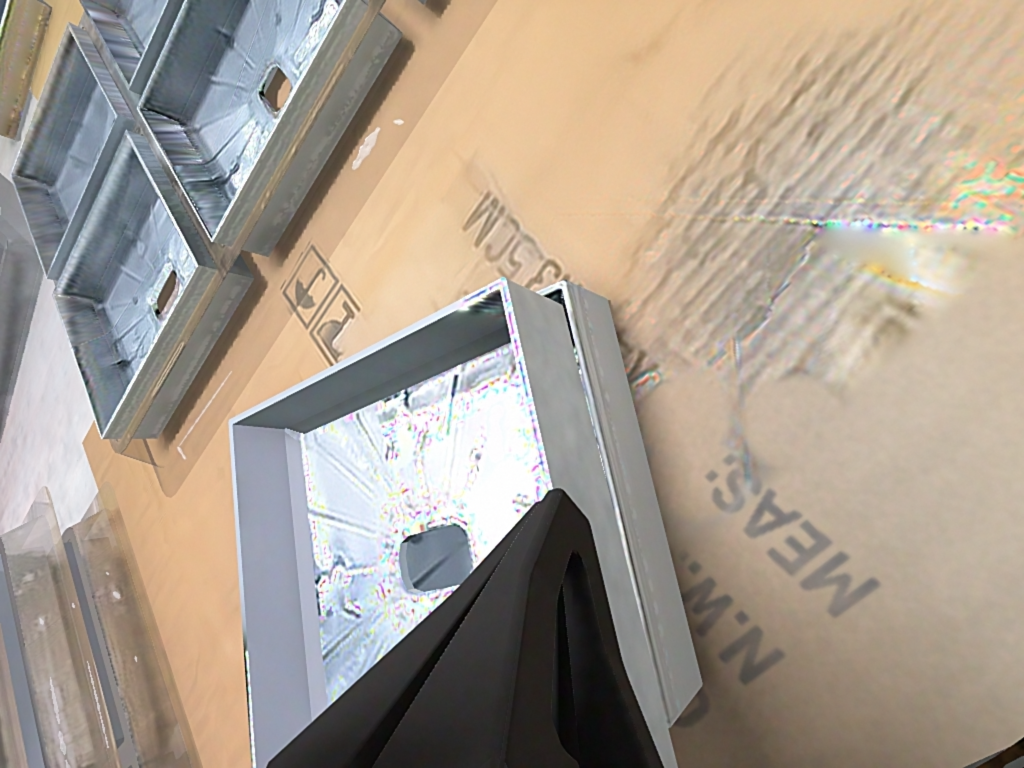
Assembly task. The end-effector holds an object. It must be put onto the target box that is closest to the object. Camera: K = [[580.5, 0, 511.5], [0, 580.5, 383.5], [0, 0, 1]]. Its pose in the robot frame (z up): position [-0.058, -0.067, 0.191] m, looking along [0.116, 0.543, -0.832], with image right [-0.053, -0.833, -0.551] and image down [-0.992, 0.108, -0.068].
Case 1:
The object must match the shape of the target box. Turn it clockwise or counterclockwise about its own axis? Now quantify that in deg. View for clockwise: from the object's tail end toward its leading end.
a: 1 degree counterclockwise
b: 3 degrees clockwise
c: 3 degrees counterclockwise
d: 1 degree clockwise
b

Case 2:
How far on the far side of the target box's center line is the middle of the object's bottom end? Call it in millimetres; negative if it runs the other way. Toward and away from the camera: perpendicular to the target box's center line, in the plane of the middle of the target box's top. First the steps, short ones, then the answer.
Leading end at (440, 558), target box at (446, 520)
Gap along the axis ≈ 8.1 mm
Pushed straight on, it lands at (455, 554)
Its miss has a component of 3.0 px towards the camera
Scale that way ≈ 2.22 px/mm
Offset = 3.0 / 2.22 = 1.4 mm
Answer: -1.4

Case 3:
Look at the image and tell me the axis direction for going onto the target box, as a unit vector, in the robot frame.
[0.00, 0.00, -1.00]

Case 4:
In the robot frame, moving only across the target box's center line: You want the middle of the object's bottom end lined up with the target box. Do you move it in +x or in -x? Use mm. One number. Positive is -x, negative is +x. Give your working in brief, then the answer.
Move down in the image ≈ -11.8 mm, along [-0.98, -0.21, 0.00]
Move away from the camera ≈ 1.4 mm, along [-0.21, 0.98, 0.00]
x: -11.8 × -0.98 + 1.4 × -0.21 = 11.3 mm
Answer: -11.3

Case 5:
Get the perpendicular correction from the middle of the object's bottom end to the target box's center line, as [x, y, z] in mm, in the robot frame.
[11.3, 3.8, 0.0]

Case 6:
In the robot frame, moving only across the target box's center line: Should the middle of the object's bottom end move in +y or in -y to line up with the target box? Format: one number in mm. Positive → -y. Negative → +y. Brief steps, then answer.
Move down in the image ≈ -11.8 mm, along [-0.98, -0.21, 0.00]
Move away from the camera ≈ 1.4 mm, along [-0.21, 0.98, 0.00]
y: -11.8 × -0.21 + 1.4 × 0.98 = 3.8 mm
Answer: -3.8

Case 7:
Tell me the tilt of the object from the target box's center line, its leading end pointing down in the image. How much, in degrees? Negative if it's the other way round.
4

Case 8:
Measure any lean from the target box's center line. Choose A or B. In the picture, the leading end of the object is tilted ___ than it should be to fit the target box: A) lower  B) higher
A

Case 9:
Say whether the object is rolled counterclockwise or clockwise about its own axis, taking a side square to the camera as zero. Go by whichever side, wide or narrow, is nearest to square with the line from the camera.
Counterclockwise

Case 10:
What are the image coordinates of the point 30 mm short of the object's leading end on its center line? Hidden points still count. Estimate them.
(371, 570)

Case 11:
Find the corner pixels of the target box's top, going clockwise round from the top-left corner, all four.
(305, 390), (567, 277), (673, 729), (346, 719)

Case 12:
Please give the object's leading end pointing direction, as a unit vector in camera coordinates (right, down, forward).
[0.56, 0.13, 0.82]

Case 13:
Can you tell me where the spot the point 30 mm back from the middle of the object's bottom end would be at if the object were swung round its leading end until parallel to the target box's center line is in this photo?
(372, 577)
